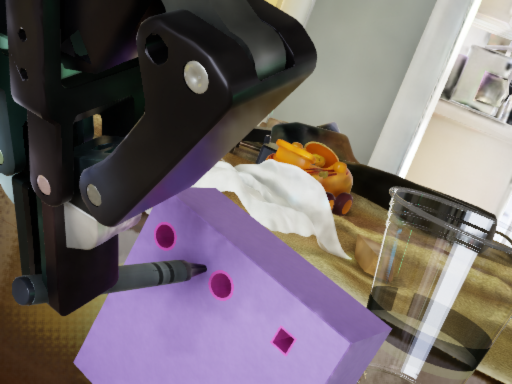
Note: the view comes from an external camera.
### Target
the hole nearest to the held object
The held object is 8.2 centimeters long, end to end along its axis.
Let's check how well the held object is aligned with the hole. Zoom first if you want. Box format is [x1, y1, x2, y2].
[140, 200, 240, 300]
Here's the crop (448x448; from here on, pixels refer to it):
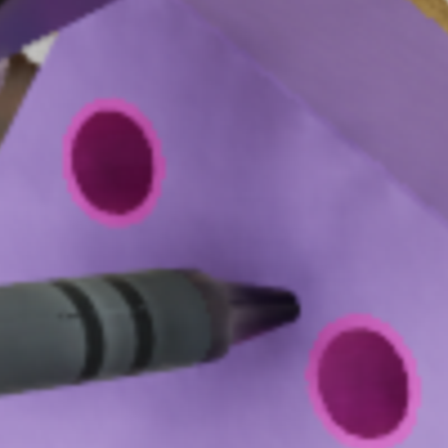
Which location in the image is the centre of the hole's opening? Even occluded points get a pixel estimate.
(363, 384)
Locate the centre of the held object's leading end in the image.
(290, 305)
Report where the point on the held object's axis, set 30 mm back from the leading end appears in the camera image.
(38, 341)
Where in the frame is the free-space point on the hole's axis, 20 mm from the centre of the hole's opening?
(207, 409)
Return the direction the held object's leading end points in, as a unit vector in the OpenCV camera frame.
[0.55, 0.00, 0.83]
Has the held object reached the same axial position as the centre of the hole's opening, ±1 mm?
Yes
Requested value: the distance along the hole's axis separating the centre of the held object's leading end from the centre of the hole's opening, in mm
0 mm
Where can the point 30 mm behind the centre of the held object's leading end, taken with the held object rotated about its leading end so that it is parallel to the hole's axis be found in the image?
(44, 334)
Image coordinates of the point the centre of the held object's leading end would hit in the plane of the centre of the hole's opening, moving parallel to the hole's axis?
(291, 305)
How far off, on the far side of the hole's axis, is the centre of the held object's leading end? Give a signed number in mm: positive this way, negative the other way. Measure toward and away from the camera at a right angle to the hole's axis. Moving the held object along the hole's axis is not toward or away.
+6
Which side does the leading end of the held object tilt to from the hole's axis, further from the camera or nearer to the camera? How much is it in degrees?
Nearer, 1°
